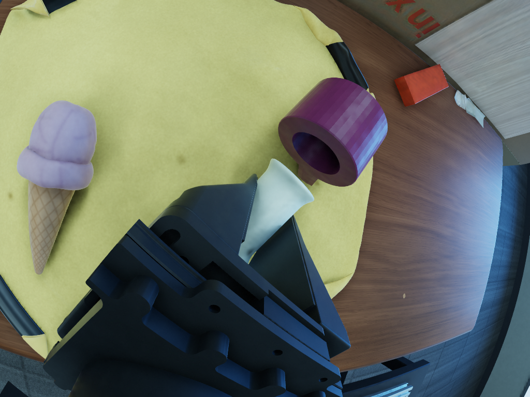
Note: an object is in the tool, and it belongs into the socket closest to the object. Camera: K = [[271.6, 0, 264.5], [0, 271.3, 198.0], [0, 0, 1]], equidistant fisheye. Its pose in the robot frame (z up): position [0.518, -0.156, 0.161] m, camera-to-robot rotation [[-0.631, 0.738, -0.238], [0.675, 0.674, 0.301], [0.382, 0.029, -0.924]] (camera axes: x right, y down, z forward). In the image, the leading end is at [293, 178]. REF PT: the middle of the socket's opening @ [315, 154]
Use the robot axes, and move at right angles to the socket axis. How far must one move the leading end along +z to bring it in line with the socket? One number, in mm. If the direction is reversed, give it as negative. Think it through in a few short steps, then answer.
Move right ≈ 0.5 mm, along [0.00, 0.94, 0.34]
Move farther from the camera ≈ -0.2 mm, along [0.00, 0.34, -0.94]
z: 0.5 × 0.34 + -0.2 × -0.94 = 0.4 mm
Answer: 0.4
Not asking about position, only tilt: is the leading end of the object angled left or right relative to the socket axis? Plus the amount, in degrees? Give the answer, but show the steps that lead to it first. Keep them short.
Leading end at [293, 178]
30 mm back along its center line: [251, 220]
If it were straight, that would be at [255, 223]
The difference has a component of 5.0 px left
At about 2.04 px/mm, that's 5.0 / 2.04 = 2.5 mm
Its tail end leans asin(2.5 / 30) = 5° that way, so its leading end points right
Answer: Right, 5°
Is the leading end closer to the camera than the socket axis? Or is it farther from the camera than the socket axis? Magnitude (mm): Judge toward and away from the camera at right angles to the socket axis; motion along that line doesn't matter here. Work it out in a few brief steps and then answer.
Leading end at [293, 178], socket at [315, 154]
Gap along the axis ≈ 18.5 mm
Pushed straight in, it lands at [314, 153]
Its miss has a component of 0.2 px farther from the camera
Scale that way ≈ 0.87 px/mm
Offset = 0.2 / 0.87 = 0.2 mm
Answer: Farther, 0.2 mm
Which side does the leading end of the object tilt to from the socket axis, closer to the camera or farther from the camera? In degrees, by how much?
Closer, 14°
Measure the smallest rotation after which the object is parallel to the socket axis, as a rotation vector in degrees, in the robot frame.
[0, -15, 0]
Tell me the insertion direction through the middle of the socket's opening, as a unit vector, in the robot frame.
[-1.00, 0.00, 0.00]
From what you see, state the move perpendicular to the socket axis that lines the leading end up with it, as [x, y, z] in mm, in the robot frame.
[0.0, 0.4, 0.3]
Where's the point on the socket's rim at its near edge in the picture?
[324, 142]
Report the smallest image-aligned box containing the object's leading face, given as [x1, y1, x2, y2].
[272, 157, 315, 199]
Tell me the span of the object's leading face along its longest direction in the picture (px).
59 px
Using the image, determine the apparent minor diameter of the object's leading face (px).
7 px
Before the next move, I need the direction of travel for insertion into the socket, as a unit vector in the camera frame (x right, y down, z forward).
[0.63, -0.74, 0.24]
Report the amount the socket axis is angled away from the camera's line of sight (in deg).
62°
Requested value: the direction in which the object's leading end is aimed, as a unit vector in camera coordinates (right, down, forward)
[0.70, -0.71, -0.01]
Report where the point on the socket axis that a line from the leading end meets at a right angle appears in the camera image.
[294, 179]
